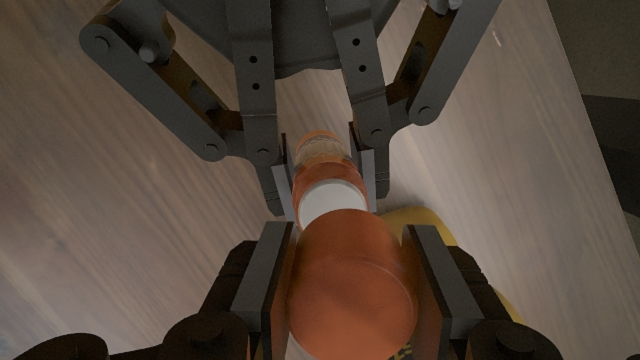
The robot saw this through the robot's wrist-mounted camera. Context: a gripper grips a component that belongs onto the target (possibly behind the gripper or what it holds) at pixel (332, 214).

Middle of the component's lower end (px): (347, 257)
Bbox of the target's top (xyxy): [298, 180, 367, 246]
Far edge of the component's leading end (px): (357, 303)
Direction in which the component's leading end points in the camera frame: [0.04, -0.29, 0.96]
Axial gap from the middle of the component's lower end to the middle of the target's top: 28.8 mm
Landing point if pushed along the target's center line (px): (339, 218)
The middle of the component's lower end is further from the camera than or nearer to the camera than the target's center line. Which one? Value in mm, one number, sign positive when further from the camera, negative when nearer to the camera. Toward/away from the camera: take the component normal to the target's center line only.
1.8
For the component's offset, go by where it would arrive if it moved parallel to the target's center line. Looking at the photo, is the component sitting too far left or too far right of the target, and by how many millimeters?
Too far right, 1.8 mm
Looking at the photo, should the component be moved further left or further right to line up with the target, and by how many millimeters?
Further left, 1.8 mm
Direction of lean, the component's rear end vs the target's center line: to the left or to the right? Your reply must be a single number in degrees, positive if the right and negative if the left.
-4
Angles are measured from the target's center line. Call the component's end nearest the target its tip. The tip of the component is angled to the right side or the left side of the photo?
It is angled to the right side.
